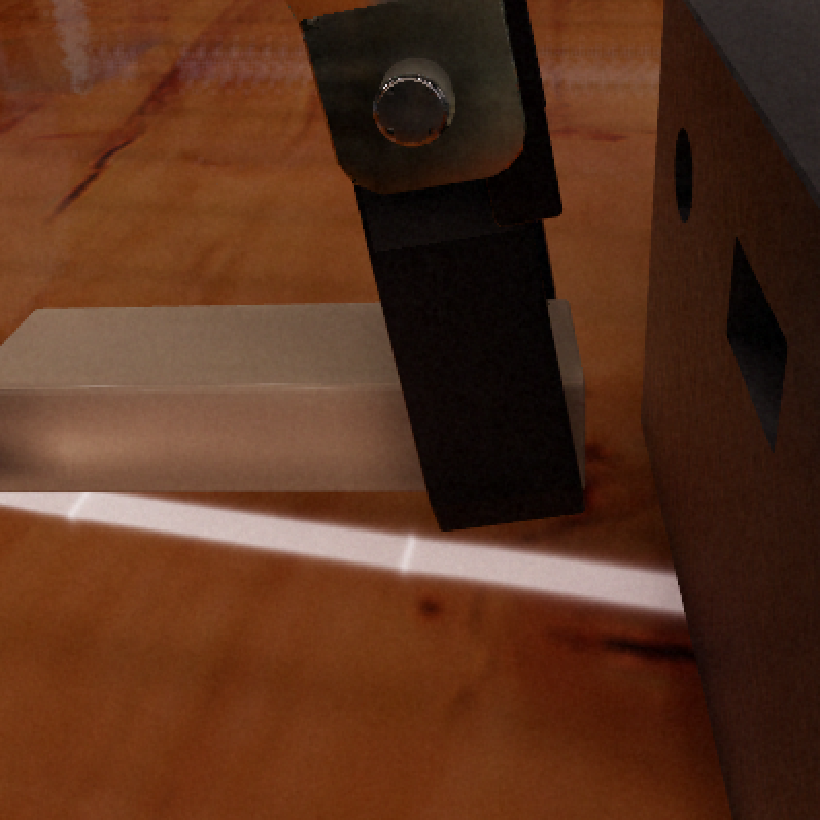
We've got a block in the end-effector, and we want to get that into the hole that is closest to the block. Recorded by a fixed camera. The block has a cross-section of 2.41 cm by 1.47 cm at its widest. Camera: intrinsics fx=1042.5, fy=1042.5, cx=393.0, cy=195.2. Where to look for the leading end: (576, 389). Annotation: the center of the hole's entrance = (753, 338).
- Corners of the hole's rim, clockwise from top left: (735, 234), (788, 344), (773, 456), (726, 333)
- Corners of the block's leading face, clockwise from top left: (568, 297), (586, 383), (586, 494), (569, 393)
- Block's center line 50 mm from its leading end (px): (191, 393)
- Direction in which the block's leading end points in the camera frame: [1.00, -0.03, -0.09]
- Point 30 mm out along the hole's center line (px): (507, 342)
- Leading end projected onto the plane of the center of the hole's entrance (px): (749, 387)
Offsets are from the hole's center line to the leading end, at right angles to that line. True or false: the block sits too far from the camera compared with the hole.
True
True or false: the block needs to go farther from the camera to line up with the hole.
False
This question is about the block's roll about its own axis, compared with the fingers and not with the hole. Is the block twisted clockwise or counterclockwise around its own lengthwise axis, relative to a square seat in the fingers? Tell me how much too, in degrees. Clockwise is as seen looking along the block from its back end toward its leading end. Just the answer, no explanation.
0 degrees
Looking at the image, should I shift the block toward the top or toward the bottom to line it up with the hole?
Shift it toward the top of the image.
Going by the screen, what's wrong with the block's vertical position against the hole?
It's low
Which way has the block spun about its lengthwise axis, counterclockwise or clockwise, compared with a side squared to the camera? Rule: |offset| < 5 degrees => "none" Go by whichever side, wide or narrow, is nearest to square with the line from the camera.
Clockwise
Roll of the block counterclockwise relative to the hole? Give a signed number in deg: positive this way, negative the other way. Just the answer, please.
8
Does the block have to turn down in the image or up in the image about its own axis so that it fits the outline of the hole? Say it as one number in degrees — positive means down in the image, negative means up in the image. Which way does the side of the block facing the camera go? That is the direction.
8
